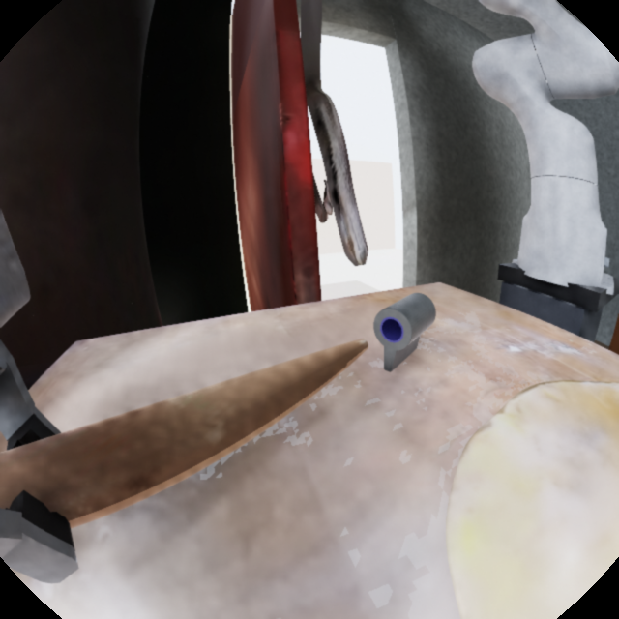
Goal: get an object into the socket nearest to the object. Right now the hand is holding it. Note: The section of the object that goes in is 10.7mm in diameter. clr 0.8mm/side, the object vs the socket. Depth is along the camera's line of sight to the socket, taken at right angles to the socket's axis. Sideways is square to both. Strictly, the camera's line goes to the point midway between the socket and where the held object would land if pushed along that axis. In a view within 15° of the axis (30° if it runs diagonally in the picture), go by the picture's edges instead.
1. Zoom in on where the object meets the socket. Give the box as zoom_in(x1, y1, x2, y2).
zoom_in(290, 290, 410, 410)
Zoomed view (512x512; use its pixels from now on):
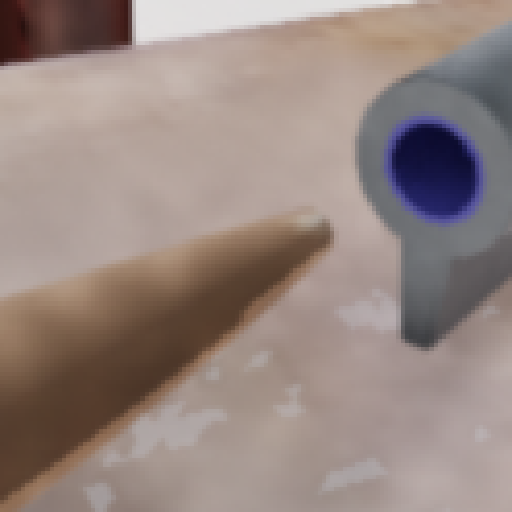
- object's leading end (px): x=317, y=229
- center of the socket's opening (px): x=433, y=170
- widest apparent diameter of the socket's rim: 98 px
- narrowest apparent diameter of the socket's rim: 79 px
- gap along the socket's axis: 17.2 mm
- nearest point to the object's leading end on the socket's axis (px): x=360, y=220
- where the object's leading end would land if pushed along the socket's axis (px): x=393, y=180
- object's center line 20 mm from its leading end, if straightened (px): x=209, y=297
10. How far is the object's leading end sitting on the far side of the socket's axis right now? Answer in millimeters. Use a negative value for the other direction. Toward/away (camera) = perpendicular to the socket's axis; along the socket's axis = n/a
+6.3
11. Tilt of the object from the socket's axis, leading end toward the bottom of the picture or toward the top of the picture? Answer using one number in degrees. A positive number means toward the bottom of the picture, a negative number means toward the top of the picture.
+2
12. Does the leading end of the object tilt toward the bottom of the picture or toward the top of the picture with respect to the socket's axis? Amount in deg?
2° down
